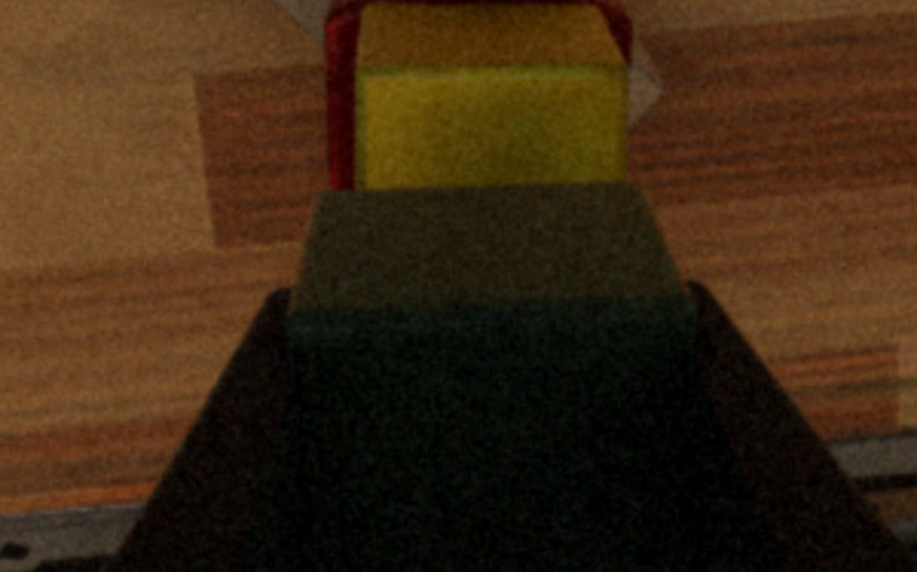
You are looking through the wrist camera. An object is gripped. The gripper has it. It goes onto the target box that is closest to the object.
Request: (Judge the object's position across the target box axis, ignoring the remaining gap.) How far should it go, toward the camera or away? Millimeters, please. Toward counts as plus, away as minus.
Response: +1.9 mm

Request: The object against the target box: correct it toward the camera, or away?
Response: toward the camera

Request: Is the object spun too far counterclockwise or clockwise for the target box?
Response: Counterclockwise

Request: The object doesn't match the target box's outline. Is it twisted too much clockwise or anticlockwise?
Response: anticlockwise

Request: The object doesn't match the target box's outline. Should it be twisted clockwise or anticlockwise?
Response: clockwise

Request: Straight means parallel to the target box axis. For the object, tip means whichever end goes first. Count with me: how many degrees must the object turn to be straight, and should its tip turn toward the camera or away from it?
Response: 3 degrees, toward the camera.

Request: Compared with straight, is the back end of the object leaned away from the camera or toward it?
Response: Toward the camera

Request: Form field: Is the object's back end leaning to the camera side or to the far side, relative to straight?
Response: The back end leans 3° to the camera side.

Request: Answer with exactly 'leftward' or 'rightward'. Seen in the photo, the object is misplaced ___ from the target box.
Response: leftward

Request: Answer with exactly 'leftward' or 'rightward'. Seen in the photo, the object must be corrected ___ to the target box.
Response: rightward
